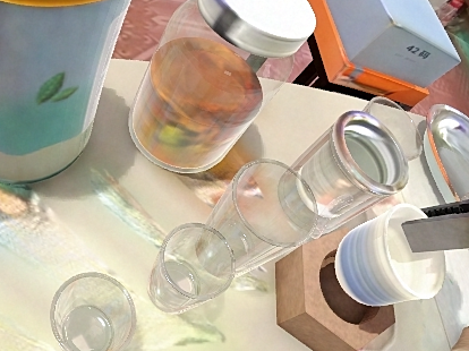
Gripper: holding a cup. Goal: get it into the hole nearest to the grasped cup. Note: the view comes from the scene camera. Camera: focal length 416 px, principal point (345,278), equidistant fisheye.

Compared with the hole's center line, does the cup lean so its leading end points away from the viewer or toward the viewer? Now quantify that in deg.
Toward, 1°
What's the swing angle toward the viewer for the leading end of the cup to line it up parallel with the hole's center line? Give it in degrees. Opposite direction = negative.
-1
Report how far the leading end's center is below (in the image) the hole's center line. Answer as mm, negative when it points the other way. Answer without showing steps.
-8
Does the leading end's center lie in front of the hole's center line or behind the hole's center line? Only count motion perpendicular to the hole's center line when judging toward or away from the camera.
In front
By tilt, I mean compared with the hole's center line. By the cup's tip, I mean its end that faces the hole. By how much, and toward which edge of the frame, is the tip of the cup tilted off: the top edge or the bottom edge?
5° toward the top edge
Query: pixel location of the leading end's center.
(355,271)
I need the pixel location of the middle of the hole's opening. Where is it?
(352,285)
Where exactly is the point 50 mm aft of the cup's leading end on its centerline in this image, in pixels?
(408,252)
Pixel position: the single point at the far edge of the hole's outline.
(376,273)
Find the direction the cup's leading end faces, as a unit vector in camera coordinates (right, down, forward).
[-0.67, 0.23, 0.70]
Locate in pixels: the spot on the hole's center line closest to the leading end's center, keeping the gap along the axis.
(369,277)
